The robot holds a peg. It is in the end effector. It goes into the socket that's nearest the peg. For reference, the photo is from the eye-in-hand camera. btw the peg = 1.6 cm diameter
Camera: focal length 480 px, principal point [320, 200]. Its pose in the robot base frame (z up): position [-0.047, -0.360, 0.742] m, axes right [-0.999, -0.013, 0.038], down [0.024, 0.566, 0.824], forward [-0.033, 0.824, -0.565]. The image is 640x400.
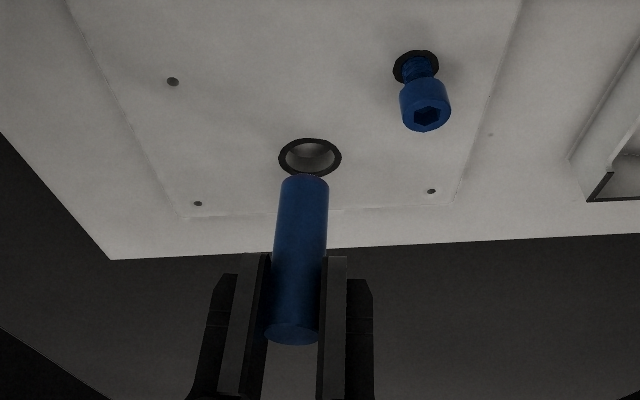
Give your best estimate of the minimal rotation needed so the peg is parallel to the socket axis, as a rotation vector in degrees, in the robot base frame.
[-1, -5, 0]

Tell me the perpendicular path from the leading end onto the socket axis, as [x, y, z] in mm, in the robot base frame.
[-1.9, 1.7, 0.0]

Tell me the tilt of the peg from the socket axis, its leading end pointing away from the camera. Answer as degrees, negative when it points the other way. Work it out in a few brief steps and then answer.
If it were straight, the peg would be seen about 54° from end-on
It's seen about 53° from end-on
Its rear end leans 54 - 53 = 1° toward the camera, so its leading end points away from the camera
Answer: 1

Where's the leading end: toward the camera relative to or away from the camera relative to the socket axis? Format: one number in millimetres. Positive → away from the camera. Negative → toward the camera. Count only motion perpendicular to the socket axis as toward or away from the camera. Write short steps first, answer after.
Leading end at [305, 187], socket at [310, 159]
Gap along the axis ≈ 13.4 mm
Pushed straight in, it lands at [304, 156]
Its miss has a component of 3.2 px toward the camera
Scale that way ≈ 1.85 px/mm
Offset = 3.2 / 1.85 = 1.7 mm
Answer: -1.7

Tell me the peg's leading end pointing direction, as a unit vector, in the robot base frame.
[-0.09, 0.02, -1.00]

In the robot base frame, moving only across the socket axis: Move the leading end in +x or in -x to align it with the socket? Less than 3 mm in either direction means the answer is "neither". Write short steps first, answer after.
Move right ≈ 1.9 mm, along [-1.00, -0.01, 0.00]
Move away from the camera ≈ 1.7 mm, along [-0.01, 1.00, 0.00]
x: 1.9 × -1.0 + 1.7 × -0.01 = -1.9 mm
Answer: neither

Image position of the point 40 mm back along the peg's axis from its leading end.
[294, 302]

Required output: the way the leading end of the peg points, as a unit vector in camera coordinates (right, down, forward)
[0.06, -0.81, 0.58]

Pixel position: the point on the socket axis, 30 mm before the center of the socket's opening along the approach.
[312, 234]

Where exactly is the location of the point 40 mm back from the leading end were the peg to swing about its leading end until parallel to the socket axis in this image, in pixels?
[308, 303]
